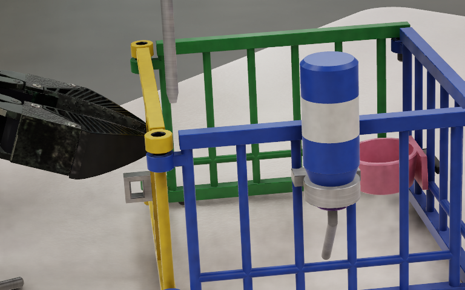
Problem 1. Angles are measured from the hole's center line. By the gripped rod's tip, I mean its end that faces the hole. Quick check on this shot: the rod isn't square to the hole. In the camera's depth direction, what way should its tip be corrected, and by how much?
Away from the camera, 12°

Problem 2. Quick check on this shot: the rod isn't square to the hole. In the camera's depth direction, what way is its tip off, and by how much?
Toward the camera, 12°

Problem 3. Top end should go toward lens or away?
toward

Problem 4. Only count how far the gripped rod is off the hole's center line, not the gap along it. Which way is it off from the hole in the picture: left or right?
Right
